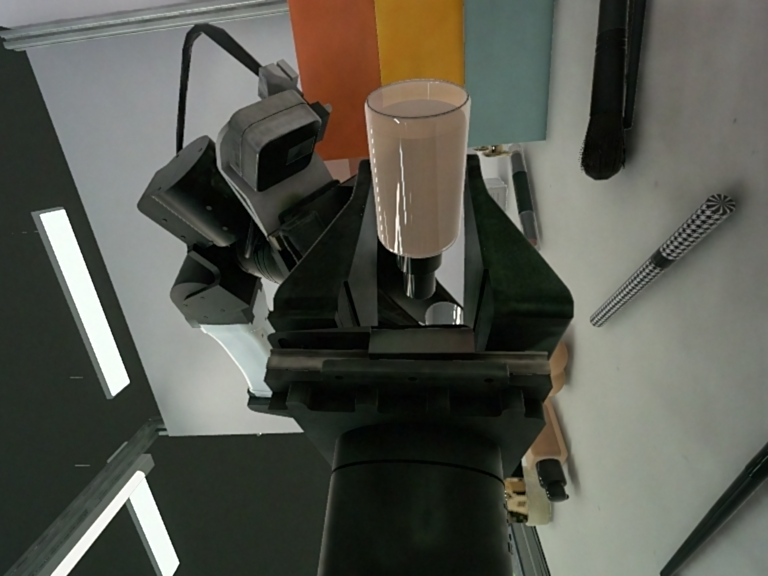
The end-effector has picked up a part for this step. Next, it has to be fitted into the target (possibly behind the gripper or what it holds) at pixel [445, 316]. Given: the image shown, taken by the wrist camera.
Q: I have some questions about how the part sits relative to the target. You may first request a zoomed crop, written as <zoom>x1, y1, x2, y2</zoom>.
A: <zoom>340, 210, 540, 410</zoom>
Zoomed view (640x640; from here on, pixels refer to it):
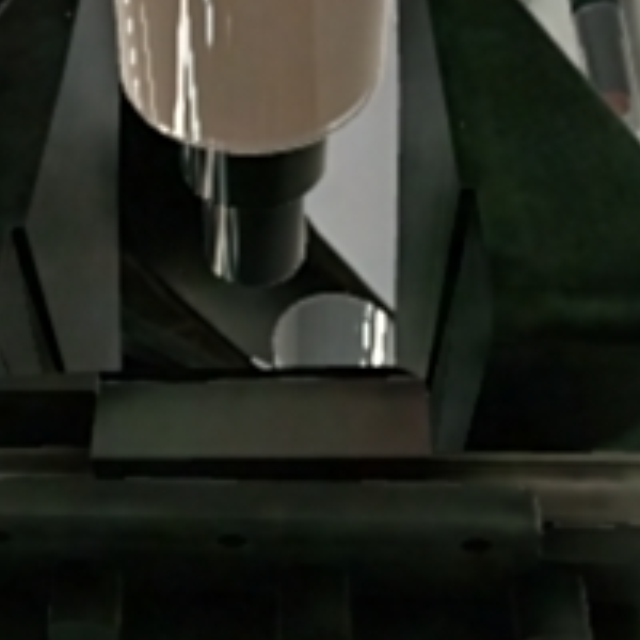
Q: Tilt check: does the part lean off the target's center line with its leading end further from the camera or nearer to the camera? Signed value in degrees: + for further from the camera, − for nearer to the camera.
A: -1.1
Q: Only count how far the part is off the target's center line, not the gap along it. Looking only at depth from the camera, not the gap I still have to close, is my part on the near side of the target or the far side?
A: It's on the near side.
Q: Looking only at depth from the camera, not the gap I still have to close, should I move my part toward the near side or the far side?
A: Toward the far side.
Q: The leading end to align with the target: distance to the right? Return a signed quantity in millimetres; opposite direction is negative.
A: 14.6
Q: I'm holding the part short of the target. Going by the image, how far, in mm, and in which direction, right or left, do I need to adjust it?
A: 14.6 mm, right
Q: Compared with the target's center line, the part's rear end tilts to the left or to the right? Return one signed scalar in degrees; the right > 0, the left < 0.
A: -0.6
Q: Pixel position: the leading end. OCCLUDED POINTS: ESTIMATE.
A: (254, 255)
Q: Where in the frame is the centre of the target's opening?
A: (336, 341)
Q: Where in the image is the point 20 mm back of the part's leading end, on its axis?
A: (253, 164)
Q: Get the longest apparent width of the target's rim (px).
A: 121
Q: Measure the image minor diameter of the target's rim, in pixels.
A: 91
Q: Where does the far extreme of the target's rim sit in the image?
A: (336, 296)
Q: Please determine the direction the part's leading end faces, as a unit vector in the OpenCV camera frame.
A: [0.07, 0.70, 0.71]
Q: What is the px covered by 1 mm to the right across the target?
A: 5.6
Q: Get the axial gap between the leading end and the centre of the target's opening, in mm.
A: 25.5
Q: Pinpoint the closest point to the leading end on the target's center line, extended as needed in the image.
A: (343, 244)
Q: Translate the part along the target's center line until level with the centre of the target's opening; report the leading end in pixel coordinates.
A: (254, 351)
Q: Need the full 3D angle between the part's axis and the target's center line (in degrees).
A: 1.3
